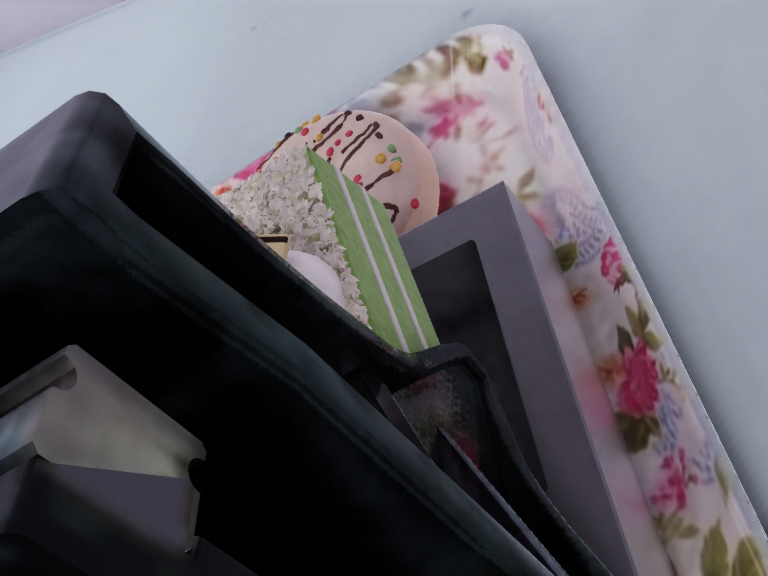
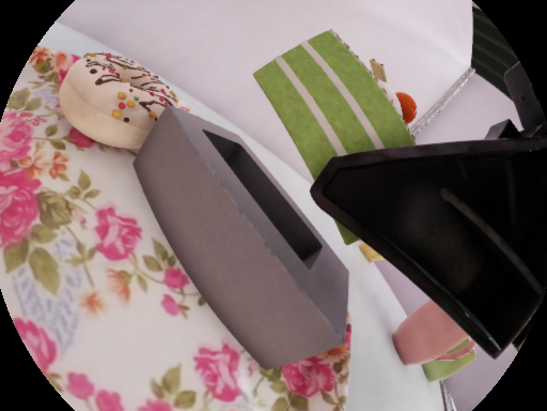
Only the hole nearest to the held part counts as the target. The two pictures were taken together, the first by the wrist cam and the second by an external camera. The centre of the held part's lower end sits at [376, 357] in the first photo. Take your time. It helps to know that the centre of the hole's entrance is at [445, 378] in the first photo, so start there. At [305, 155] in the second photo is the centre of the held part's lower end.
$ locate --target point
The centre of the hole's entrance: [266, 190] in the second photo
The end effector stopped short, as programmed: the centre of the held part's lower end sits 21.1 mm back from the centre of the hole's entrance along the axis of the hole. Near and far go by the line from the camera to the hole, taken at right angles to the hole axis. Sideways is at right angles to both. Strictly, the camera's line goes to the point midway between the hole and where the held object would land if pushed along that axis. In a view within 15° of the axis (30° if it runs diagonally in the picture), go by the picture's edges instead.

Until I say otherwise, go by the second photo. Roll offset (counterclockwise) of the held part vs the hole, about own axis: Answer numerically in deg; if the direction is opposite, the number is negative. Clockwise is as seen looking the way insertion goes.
3.4

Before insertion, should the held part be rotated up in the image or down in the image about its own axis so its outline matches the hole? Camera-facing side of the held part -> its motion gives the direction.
Up

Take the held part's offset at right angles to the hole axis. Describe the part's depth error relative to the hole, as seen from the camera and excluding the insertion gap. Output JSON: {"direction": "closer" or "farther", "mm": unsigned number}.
{"direction": "closer", "mm": 5.7}

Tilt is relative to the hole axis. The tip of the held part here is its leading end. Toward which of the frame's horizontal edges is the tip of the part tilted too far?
Toward the top edge

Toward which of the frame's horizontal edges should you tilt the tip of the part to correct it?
Toward the bottom edge

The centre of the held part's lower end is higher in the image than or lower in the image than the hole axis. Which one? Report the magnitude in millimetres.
0.2 mm lower
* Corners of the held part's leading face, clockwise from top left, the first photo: [281, 264], [384, 201], [492, 471], [367, 530]
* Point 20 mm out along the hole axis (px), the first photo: [399, 341]
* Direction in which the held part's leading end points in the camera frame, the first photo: [0.46, 0.27, 0.84]
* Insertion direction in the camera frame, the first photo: [0.53, 0.46, 0.72]
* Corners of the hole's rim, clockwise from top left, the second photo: [201, 128], [240, 144], [323, 246], [310, 271]
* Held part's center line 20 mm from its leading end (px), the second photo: [354, 128]
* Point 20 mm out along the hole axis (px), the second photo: [302, 156]
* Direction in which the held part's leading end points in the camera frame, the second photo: [-0.83, 0.44, 0.34]
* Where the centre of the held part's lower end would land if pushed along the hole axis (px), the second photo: [263, 194]
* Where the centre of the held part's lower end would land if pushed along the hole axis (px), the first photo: [426, 394]

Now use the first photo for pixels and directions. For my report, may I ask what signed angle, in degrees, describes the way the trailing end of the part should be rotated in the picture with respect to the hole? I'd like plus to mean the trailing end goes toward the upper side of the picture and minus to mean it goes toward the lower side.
+6.8°

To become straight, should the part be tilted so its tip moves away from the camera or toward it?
It should be tilted so its tip moves toward the camera.

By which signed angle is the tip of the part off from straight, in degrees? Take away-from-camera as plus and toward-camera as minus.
+11.7°
